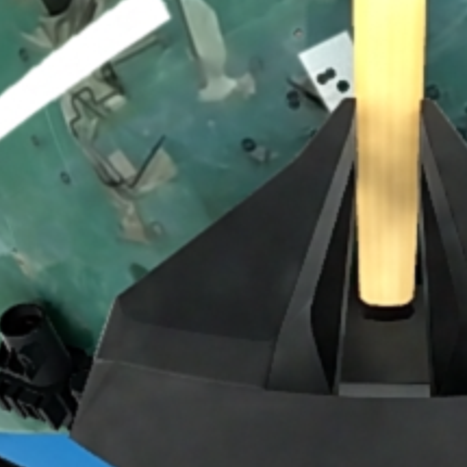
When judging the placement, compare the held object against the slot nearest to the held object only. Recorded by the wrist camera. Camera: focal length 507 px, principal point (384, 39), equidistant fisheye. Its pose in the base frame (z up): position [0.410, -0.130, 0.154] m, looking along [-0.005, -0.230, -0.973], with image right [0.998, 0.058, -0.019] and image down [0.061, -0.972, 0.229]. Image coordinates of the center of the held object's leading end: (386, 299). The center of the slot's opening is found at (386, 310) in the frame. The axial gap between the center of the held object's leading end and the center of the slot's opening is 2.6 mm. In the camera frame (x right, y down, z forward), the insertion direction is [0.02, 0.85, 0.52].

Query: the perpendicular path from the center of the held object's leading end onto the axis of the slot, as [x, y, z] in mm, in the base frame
[0.1, -0.7, 2.1]
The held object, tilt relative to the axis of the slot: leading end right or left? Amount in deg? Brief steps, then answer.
Leading end at (386, 299)
50 mm back along its center line: (388, 145)
If it were straight, that would be at (383, 185)
The difference has a component of 6.4 px right
At about 4.52 px/mm, that's 6.4 / 4.52 = 1.4 mm
Its rear end leans asin(1.4 / 50) = 2° that way, so its leading end points left
So: left, 2 degrees
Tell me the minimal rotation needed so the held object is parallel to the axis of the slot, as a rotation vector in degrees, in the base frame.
[16, 1, 1]
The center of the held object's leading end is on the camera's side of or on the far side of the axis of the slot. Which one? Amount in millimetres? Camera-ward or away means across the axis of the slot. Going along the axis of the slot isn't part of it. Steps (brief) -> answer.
Leading end at (386, 299), slot at (386, 310)
Gap along the axis ≈ 2.6 mm
Pushed straight in, it lands at (386, 303)
Its miss has a component of 6.6 px away from the camera
Scale that way ≈ 2.97 px/mm
Offset = 6.6 / 2.97 = 2.2 mm
So: far side, 2.2 mm
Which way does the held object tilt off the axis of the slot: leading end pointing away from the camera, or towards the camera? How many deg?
towards, 16 degrees
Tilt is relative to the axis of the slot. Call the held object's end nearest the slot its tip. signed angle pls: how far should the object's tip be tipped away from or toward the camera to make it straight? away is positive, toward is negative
+16°
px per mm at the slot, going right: 3.5
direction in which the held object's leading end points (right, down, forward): [-0.01, 0.96, 0.26]
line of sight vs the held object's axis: 45 degrees
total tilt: 16 degrees
